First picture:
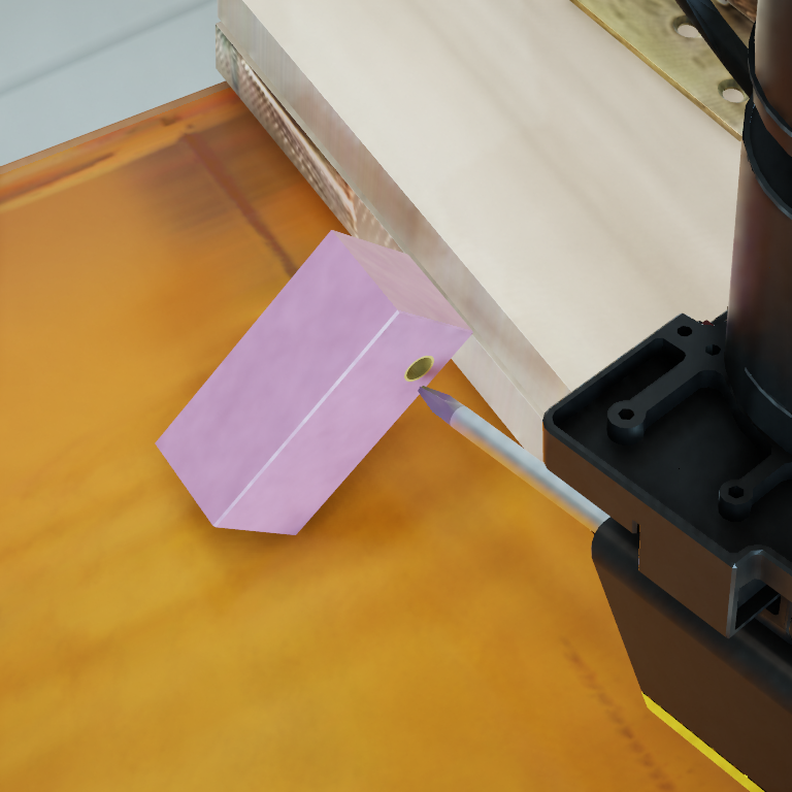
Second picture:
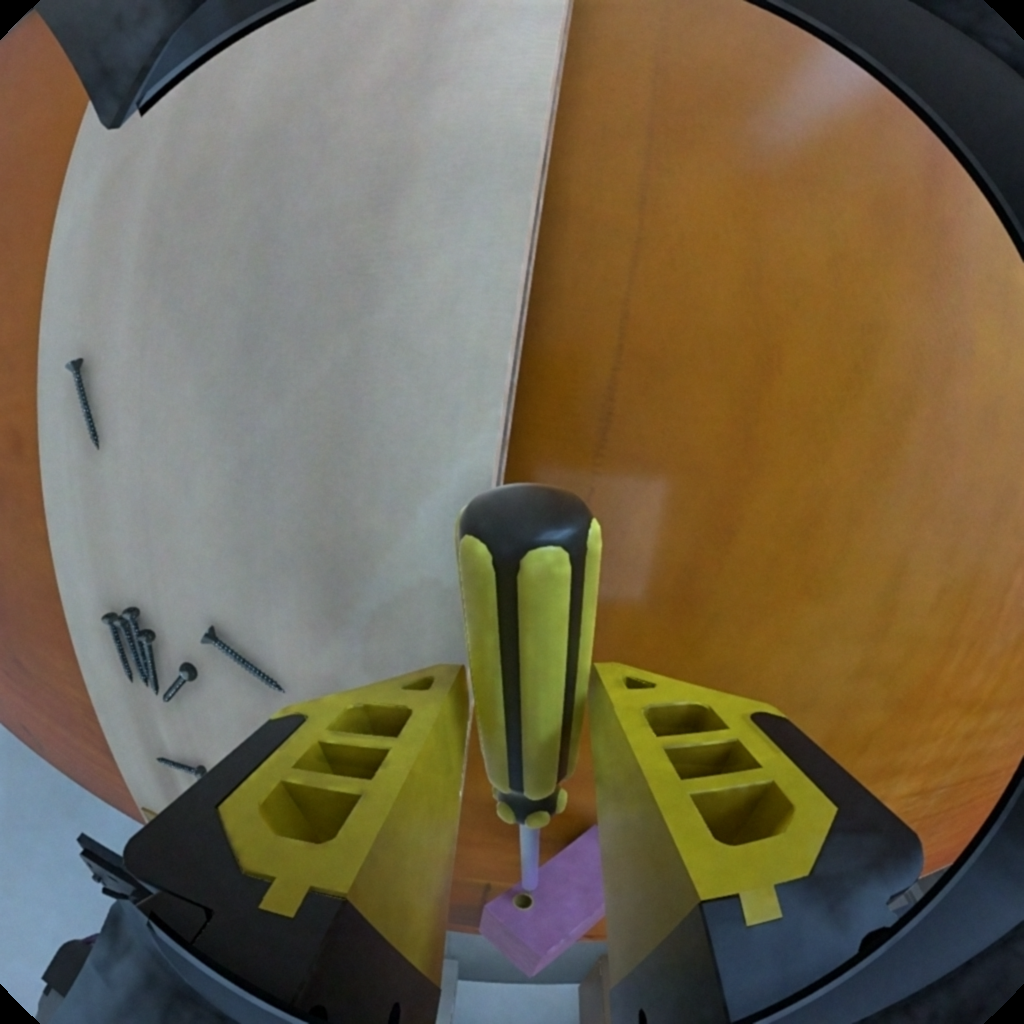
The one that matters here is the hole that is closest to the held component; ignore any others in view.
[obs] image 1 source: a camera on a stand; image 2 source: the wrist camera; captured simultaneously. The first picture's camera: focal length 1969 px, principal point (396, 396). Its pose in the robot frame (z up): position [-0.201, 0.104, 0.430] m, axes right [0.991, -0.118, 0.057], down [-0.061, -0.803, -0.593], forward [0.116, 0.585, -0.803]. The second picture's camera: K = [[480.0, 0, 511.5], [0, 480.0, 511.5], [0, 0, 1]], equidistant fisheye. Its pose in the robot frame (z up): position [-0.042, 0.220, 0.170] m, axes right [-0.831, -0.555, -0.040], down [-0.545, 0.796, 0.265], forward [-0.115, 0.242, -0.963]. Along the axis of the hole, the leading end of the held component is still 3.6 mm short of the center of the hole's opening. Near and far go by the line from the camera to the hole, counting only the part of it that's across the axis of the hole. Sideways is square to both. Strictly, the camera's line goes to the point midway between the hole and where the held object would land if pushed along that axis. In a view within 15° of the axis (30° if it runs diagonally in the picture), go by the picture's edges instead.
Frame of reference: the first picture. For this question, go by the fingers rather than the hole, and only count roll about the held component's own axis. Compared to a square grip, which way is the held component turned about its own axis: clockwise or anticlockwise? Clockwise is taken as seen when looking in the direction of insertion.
Clockwise
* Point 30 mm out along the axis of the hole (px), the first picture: (494, 461)
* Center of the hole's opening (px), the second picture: (523, 901)
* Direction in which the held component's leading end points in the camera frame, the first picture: [-0.66, -0.50, 0.56]
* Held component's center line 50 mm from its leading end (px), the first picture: (577, 503)
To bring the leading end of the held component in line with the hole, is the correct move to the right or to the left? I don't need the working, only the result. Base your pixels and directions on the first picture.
Right
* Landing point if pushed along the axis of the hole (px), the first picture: (411, 377)
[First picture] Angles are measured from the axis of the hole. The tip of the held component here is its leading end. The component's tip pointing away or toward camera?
away
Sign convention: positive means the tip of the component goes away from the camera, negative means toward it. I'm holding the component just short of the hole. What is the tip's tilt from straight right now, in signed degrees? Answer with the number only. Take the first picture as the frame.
7
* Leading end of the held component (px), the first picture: (420, 388)
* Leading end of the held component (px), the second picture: (529, 893)
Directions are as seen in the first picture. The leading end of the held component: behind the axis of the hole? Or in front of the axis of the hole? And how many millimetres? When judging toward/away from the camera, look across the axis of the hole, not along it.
Behind, 0.9 mm
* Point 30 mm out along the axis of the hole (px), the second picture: (535, 864)
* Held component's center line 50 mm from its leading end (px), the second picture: (529, 847)
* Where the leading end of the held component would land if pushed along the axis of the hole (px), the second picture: (528, 897)
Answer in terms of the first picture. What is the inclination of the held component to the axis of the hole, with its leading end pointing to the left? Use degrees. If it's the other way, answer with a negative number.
+12
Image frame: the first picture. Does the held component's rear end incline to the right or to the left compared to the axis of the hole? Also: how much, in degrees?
Right, 12°
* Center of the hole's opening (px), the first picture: (419, 368)
